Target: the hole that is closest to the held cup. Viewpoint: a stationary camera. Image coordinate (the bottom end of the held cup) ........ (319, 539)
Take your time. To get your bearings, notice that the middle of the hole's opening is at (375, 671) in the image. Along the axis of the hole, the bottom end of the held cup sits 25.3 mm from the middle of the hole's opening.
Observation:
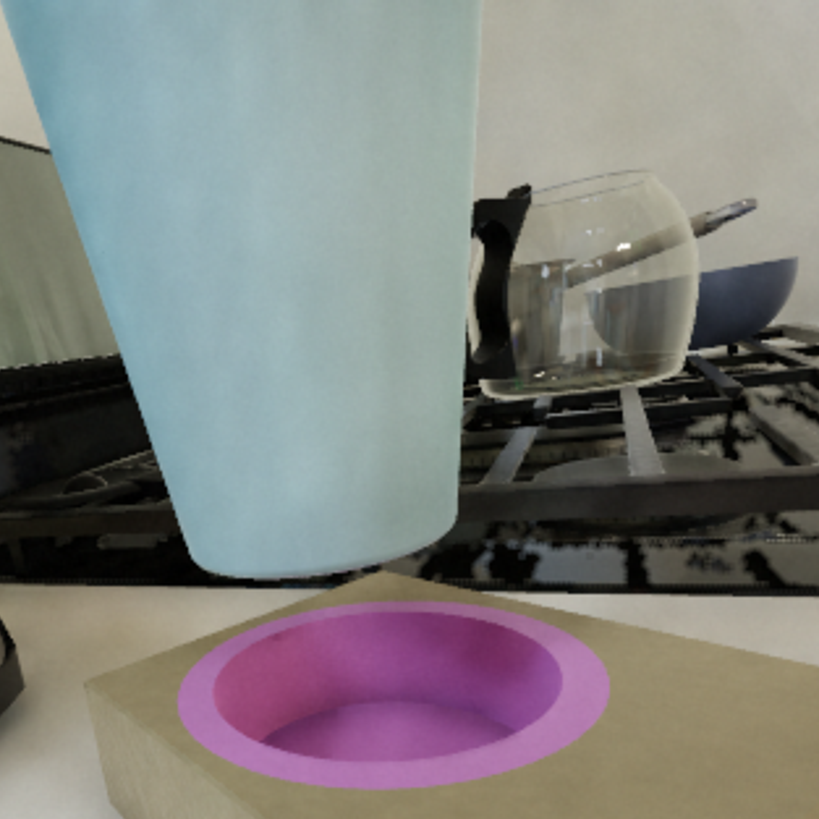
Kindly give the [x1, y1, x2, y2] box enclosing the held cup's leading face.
[193, 505, 455, 582]

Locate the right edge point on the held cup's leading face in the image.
(453, 520)

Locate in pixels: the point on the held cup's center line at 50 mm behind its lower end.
(283, 295)

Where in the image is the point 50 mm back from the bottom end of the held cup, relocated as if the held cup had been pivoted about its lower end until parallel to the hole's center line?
(290, 293)

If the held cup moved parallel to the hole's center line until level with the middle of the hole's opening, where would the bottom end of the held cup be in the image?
(332, 647)

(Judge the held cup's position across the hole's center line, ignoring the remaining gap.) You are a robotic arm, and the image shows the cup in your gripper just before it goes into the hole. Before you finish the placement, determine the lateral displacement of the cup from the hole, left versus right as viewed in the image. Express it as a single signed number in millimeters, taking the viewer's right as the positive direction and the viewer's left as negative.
-8.5 mm

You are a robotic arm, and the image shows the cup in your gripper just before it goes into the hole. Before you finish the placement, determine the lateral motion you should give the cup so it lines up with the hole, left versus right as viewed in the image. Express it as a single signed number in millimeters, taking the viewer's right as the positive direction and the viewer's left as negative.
+8.5 mm

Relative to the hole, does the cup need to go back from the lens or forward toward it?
Forward toward the lens, 13.8 mm.

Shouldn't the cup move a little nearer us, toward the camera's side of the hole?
Yes

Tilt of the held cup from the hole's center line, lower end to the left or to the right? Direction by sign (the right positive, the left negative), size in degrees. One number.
2

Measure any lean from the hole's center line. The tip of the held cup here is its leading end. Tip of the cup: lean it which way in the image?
Left
